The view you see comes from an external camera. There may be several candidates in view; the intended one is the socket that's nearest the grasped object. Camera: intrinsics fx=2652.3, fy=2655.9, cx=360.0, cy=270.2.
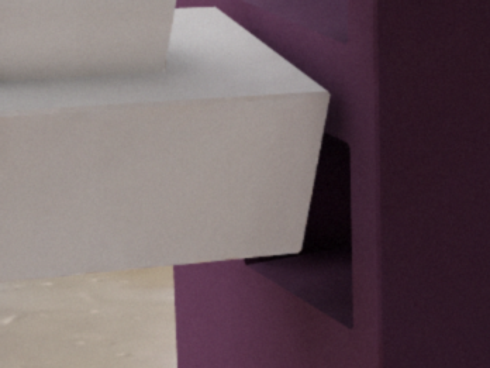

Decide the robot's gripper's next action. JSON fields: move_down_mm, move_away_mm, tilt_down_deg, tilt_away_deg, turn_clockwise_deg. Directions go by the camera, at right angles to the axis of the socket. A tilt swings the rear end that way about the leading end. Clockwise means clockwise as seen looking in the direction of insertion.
{"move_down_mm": 17.2, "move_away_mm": 1.8, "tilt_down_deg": 4, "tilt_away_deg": 7, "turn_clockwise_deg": -11}
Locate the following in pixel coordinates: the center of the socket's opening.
[294, 207]
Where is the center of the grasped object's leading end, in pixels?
[259, 127]
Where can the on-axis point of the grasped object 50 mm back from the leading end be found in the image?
[39, 142]
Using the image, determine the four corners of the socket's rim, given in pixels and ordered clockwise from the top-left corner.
[238, 89], [349, 144], [353, 331], [243, 264]
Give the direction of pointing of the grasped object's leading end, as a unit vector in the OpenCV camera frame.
[0.83, -0.09, 0.55]
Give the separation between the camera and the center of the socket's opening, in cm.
54.6 cm
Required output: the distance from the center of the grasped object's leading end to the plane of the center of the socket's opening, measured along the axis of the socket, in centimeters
0.58 cm
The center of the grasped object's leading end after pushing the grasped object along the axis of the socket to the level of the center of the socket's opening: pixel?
[284, 123]
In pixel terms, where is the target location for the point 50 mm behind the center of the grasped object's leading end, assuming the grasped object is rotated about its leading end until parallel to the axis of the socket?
[29, 163]
